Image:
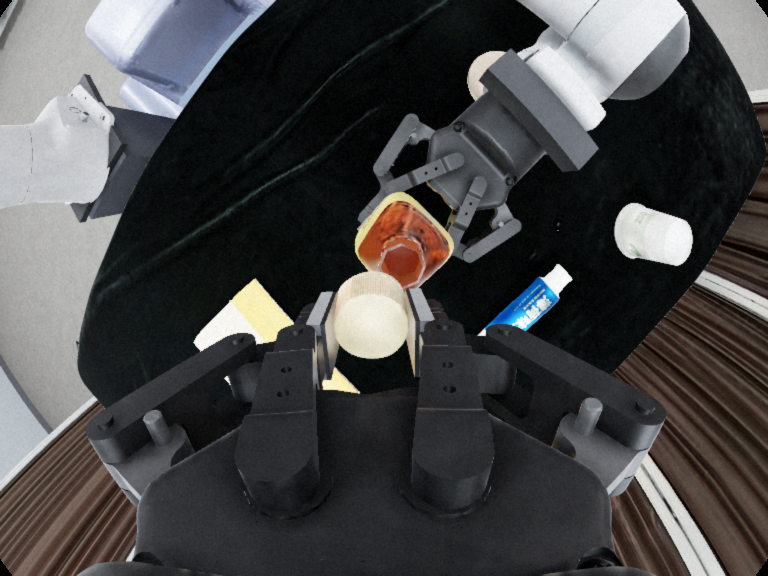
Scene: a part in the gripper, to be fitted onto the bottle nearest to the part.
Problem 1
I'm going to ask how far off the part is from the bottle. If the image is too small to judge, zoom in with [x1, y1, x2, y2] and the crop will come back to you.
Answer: [270, 180, 460, 370]
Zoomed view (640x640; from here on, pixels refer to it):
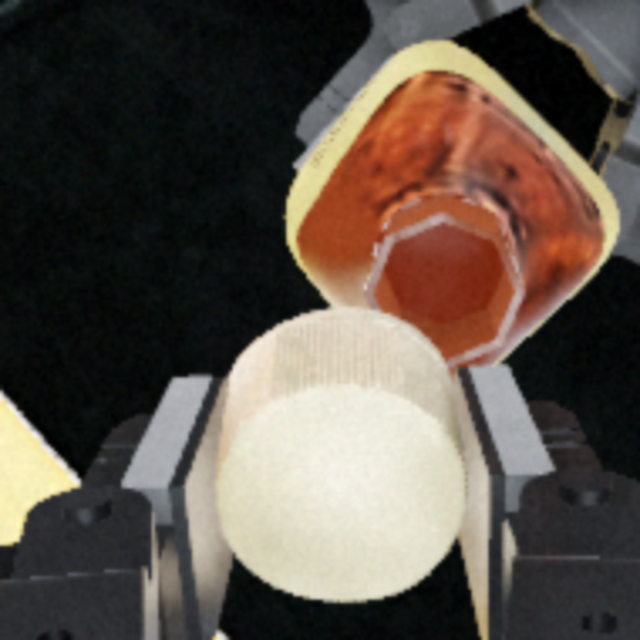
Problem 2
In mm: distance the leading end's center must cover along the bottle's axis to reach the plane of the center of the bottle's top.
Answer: Unclear from nearly end-on: about 17 to 35 mm. A look from the side would settle it.
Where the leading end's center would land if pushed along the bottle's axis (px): (354, 359)
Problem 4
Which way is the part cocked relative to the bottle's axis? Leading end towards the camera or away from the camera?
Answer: Towards
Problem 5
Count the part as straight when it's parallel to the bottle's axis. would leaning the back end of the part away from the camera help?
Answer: no
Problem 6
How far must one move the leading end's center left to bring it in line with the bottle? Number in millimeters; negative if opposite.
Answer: -11.9
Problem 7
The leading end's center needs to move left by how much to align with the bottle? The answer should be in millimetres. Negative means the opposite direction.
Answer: -11.9
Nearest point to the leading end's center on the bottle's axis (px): (443, 332)
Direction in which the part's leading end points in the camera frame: [-0.03, -0.38, 0.93]
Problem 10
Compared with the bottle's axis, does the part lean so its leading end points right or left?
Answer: Left
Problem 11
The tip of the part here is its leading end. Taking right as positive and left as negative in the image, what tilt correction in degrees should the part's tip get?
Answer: 6°
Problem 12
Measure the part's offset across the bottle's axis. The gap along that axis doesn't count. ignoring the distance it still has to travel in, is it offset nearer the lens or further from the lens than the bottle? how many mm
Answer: further from the lens, 13.0 mm
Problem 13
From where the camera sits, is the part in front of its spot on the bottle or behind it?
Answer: behind
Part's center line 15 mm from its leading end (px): (340, 459)
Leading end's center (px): (340, 409)
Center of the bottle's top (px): (443, 292)
